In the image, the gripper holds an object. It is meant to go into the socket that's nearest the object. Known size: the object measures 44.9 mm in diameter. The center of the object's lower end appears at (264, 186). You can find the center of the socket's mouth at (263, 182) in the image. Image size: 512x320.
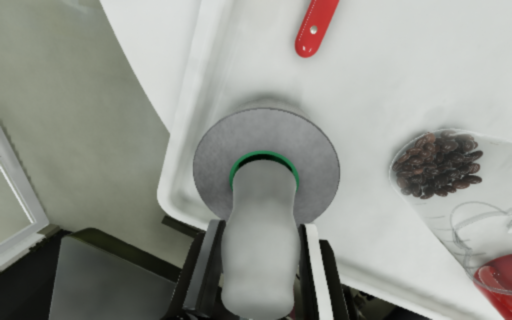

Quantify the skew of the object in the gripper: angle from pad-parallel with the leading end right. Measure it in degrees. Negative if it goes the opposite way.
0
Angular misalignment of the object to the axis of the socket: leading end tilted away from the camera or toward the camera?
toward
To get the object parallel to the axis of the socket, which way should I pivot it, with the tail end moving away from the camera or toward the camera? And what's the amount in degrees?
toward, 6 degrees
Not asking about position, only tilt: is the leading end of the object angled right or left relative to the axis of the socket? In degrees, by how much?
left, 1 degree
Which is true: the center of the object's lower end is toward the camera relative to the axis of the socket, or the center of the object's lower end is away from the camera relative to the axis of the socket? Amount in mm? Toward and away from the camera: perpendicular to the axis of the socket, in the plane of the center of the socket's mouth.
0 mm
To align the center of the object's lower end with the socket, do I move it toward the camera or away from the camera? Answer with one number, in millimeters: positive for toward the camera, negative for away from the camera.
0
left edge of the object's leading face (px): (233, 183)
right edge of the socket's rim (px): (295, 185)
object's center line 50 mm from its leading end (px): (259, 256)
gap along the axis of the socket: 4 mm
